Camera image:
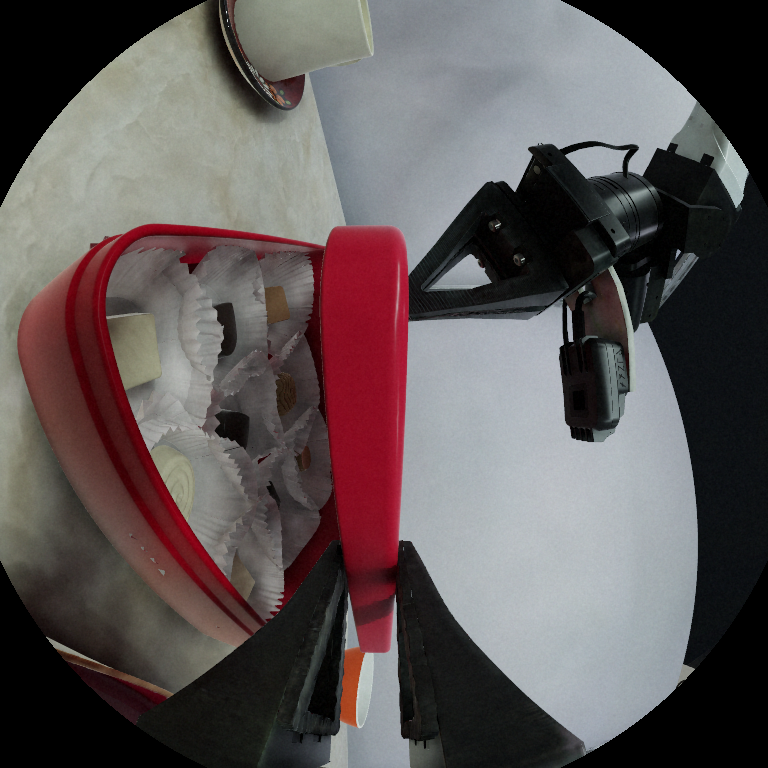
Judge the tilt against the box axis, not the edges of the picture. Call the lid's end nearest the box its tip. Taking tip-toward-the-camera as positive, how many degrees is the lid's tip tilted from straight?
7 degrees

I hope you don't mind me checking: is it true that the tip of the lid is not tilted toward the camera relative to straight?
No

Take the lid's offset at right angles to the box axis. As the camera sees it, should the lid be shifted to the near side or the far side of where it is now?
the near side

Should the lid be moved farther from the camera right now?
No

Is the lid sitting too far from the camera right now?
Yes

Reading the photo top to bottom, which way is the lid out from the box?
Toward the top
